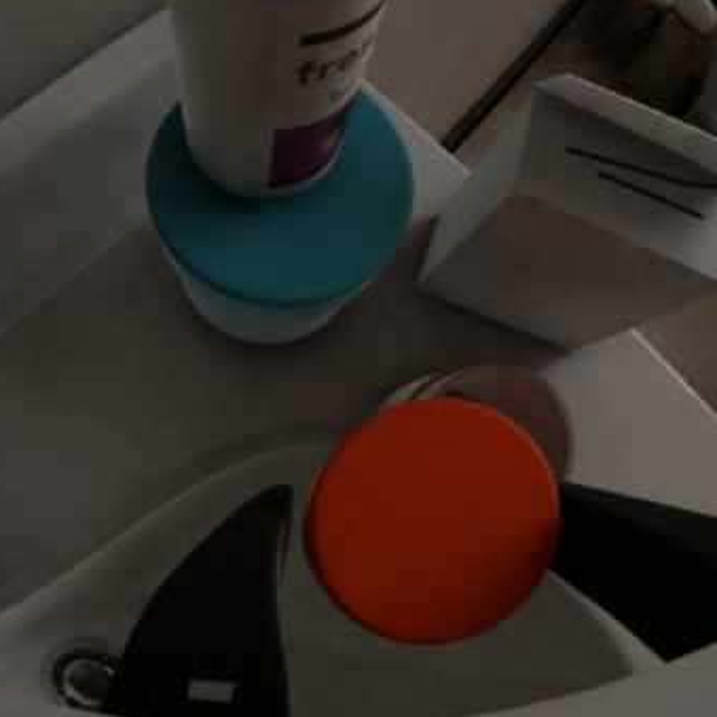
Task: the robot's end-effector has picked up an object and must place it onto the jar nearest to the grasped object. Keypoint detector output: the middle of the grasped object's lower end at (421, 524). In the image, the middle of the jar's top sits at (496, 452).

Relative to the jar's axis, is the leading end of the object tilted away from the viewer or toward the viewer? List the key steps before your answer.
Leading end at (421, 524)
10 mm back along its center line: (432, 521)
If it were straight, that would be at (435, 529)
The difference has a component of 3.9 px toward the viewer
At about 4.3 px/mm, that's 3.9 / 4.3 = 0.9 mm
Its rear end leans asin(0.9 / 10) = 5° that way, so its leading end points away from the viewer
So: away

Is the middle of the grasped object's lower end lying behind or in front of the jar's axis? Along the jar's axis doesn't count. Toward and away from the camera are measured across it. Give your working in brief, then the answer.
Leading end at (421, 524), jar at (496, 452)
Gap along the axis ≈ 16.3 mm
Pushed straight on, it lands at (402, 516)
Its miss has a component of 77.7 px toward the viewer
Scale that way ≈ 3.49 px/mm
Offset = 77.7 / 3.49 = 22.3 mm
So: in front

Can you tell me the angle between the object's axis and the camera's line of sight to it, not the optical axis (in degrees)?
15

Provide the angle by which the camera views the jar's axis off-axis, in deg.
25

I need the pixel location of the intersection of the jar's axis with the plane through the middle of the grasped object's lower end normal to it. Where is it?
(523, 451)
